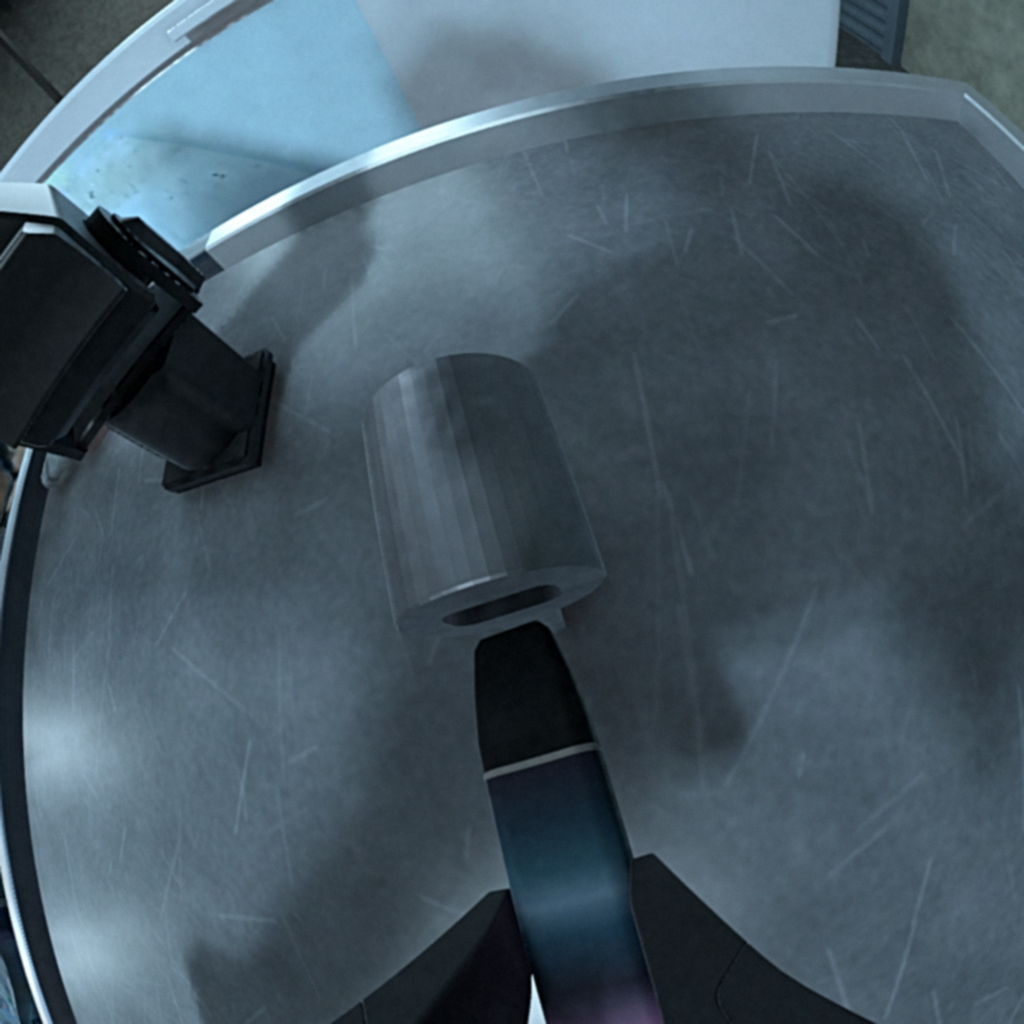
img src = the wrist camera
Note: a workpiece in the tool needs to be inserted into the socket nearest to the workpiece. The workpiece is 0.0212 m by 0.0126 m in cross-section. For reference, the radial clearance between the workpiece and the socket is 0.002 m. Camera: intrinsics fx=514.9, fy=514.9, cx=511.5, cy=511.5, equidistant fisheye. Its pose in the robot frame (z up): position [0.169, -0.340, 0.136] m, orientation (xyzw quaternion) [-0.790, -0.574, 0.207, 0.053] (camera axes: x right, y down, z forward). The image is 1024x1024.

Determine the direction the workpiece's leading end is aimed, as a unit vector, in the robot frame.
[-0.97, -0.04, -0.24]
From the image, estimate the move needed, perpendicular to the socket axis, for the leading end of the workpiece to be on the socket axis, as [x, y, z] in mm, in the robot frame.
[0.0, -1.0, -3.5]
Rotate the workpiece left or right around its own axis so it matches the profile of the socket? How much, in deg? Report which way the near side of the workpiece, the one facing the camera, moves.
Right, 1 deg
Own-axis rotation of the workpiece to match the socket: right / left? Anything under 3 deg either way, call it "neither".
neither
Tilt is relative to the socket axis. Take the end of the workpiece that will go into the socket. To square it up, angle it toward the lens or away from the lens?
Toward the lens
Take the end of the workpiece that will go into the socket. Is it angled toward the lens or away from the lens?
Away from the lens
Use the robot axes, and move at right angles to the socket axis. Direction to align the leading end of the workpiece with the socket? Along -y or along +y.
-y
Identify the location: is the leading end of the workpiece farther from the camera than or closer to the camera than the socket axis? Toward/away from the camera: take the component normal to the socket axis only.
Closer
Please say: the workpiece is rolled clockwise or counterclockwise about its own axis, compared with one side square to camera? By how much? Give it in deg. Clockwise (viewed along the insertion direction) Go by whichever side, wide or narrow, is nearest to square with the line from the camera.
Counterclockwise, 14 deg
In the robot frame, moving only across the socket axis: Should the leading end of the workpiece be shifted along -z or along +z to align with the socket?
-z
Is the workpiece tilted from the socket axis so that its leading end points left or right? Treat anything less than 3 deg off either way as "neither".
neither
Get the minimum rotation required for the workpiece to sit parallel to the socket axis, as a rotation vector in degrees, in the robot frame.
[0, 14, -2]
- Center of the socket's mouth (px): (502, 607)
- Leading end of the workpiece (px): (510, 633)
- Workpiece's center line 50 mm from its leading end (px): (575, 883)
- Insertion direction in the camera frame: [-0.25, -0.89, 0.39]
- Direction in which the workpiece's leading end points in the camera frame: [-0.22, -0.77, 0.60]
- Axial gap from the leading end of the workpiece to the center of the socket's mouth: 6.5 mm
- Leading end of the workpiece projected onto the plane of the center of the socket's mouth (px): (502, 603)
